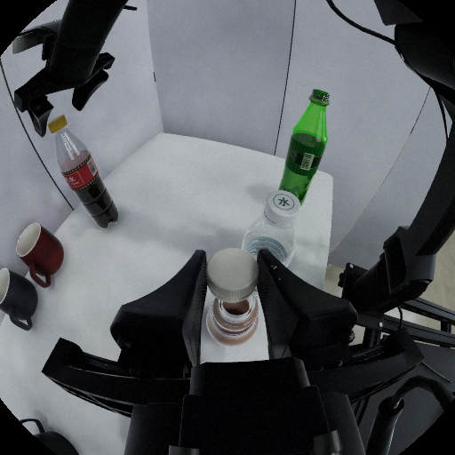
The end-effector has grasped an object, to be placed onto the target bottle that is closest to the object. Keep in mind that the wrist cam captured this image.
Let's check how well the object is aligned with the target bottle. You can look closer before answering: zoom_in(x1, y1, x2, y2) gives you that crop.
zoom_in(150, 220, 270, 340)
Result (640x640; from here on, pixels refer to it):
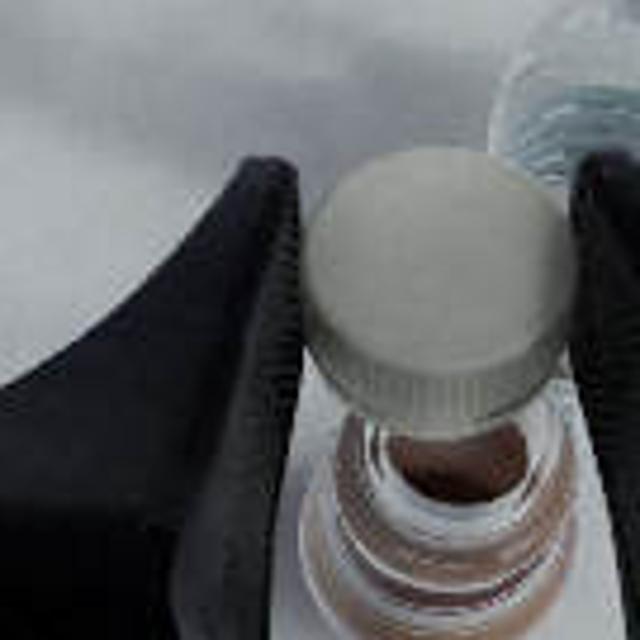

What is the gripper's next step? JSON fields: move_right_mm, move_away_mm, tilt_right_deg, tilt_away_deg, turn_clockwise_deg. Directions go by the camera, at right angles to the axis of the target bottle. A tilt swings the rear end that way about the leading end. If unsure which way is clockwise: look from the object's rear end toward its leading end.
{"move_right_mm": 5.3, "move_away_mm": -9.6, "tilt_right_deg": 2, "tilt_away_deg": -10, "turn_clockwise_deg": 0}
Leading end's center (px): (436, 321)
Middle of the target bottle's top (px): (464, 425)
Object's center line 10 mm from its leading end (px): (438, 277)
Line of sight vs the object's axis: 30.6 degrees
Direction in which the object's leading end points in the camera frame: [0.00, 0.72, 0.69]
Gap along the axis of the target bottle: 10.8 mm
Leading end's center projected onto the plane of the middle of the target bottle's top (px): (433, 350)
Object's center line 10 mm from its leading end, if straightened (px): (439, 290)
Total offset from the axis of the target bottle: 11.0 mm
